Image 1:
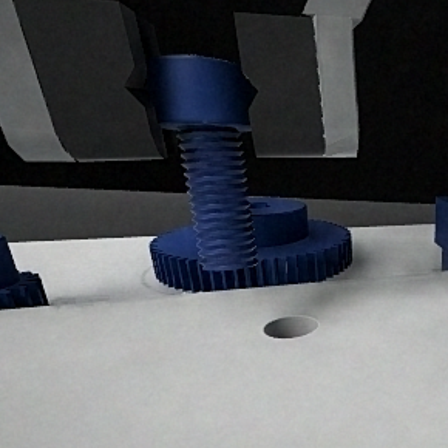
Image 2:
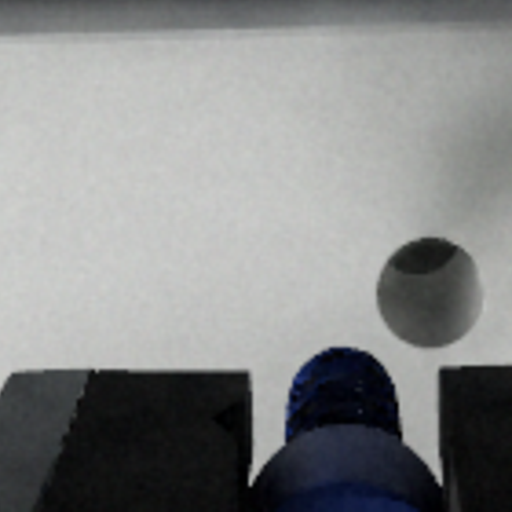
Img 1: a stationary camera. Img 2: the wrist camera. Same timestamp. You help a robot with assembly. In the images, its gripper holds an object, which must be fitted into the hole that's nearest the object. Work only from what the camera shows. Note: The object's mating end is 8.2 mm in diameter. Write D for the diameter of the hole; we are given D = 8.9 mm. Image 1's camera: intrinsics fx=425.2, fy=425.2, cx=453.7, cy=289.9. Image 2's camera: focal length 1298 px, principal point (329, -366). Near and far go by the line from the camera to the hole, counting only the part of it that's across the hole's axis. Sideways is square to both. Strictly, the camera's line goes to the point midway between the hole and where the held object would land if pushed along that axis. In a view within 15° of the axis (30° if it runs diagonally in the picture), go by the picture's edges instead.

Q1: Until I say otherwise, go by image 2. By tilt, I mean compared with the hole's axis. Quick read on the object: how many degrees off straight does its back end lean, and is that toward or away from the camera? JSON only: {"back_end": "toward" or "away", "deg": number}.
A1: {"back_end": "toward", "deg": 7}
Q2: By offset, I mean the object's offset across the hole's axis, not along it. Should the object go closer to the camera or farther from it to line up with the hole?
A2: Closer
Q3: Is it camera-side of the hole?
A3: No.
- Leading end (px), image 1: (230, 265)
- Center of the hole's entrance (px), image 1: (291, 326)
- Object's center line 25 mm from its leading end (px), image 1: (203, 93)
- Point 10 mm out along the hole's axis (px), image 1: (285, 273)
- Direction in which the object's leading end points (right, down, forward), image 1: [0.02, 0.97, 0.25]
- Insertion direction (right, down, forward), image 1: [-0.04, 0.93, 0.36]
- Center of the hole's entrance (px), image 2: (431, 293)
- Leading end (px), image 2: (342, 403)
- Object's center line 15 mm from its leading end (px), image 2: (344, 496)
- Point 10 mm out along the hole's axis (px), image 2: (443, 351)
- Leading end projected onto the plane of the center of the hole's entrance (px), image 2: (338, 323)
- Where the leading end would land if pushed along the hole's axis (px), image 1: (241, 337)
